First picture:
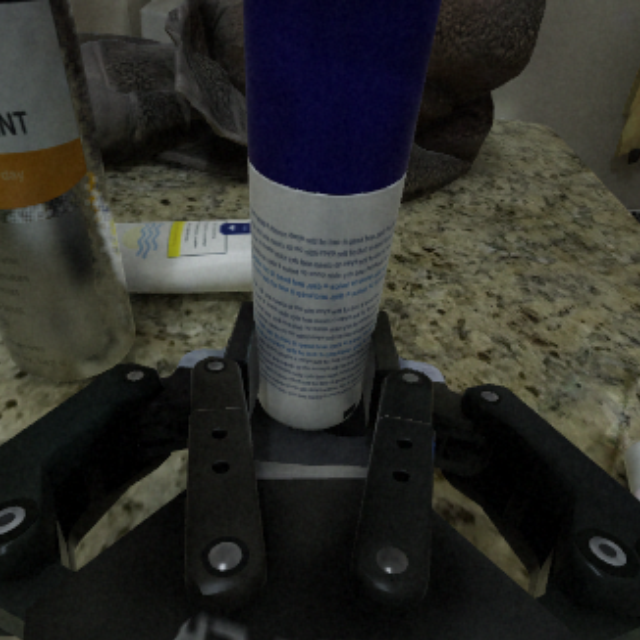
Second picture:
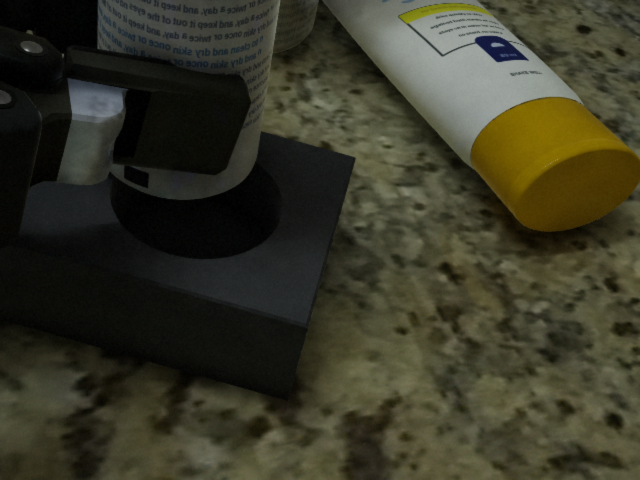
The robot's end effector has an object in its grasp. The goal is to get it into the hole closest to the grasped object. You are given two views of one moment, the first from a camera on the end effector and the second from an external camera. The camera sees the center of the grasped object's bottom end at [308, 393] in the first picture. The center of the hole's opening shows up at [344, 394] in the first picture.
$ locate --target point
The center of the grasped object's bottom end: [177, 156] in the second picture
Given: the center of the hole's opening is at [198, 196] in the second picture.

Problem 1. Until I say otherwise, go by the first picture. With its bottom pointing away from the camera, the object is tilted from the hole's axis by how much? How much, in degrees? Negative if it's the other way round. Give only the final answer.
1
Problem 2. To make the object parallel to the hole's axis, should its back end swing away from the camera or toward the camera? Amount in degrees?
away, 1°
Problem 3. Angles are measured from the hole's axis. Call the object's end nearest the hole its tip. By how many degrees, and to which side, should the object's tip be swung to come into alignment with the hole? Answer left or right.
3 degrees, left
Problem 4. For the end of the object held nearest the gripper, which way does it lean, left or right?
left
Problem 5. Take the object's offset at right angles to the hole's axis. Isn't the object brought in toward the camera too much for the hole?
Yes
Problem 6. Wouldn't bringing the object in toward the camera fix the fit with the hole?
No
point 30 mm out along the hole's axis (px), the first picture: [359, 332]
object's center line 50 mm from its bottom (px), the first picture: [318, 277]
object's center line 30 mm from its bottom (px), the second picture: [186, 47]
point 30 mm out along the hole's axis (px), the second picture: [210, 91]
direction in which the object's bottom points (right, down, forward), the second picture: [-0.16, 0.74, 0.66]
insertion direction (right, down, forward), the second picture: [-0.18, 0.70, 0.69]
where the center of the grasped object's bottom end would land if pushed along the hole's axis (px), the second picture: [177, 159]
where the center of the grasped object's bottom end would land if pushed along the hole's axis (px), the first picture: [308, 395]
